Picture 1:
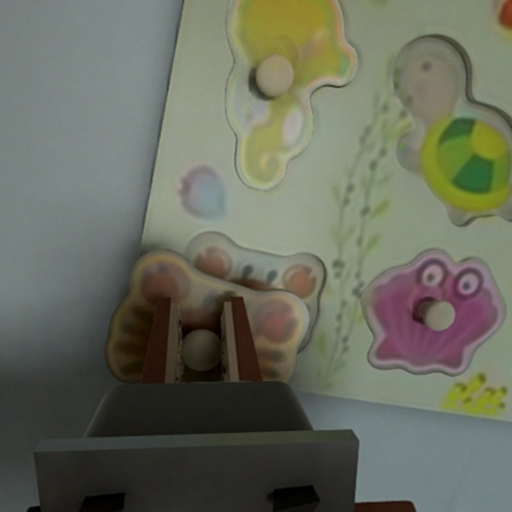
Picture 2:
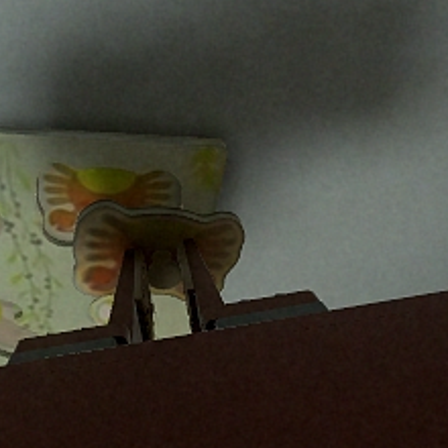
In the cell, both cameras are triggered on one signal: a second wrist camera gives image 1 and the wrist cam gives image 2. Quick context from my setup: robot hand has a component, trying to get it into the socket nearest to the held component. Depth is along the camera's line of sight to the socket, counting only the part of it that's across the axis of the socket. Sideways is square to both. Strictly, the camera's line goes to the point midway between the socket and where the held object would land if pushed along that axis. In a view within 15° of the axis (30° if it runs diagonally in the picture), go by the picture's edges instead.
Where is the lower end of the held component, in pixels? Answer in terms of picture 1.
(207,335)

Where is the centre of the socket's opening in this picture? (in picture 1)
(250,299)

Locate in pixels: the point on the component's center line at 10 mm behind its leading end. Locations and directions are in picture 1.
(208,345)

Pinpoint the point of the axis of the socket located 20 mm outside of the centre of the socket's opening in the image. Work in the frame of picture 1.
(261,312)

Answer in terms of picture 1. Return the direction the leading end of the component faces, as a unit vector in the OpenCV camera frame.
[-0.06, -0.24, 0.97]

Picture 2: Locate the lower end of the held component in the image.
(155,251)

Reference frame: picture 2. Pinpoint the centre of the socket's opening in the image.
(109,210)

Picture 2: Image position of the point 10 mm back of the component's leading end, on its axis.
(158,272)

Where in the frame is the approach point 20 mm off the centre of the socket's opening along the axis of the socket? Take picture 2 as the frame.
(105,244)

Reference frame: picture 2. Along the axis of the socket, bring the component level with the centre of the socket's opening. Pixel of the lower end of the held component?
(155,198)

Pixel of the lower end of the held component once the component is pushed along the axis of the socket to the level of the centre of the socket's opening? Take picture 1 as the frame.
(199,310)

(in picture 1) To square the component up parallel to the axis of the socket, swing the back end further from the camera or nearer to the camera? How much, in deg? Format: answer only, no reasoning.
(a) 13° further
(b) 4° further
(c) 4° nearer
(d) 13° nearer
b

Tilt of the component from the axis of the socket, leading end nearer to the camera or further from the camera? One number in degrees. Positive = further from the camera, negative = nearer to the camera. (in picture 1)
4

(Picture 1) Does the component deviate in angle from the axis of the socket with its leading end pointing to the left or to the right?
Right

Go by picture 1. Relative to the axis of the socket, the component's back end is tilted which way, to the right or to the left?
Left

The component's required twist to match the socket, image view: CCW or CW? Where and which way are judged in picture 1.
CCW

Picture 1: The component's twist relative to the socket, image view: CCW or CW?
CW

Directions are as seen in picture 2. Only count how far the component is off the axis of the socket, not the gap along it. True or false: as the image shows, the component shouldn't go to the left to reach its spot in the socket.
False

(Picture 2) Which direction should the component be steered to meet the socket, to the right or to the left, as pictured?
It should be steered to the left.

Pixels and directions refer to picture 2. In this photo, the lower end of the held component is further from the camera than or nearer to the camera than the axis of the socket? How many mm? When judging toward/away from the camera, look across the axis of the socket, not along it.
7.9 mm nearer

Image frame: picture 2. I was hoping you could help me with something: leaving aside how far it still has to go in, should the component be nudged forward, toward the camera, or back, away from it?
back
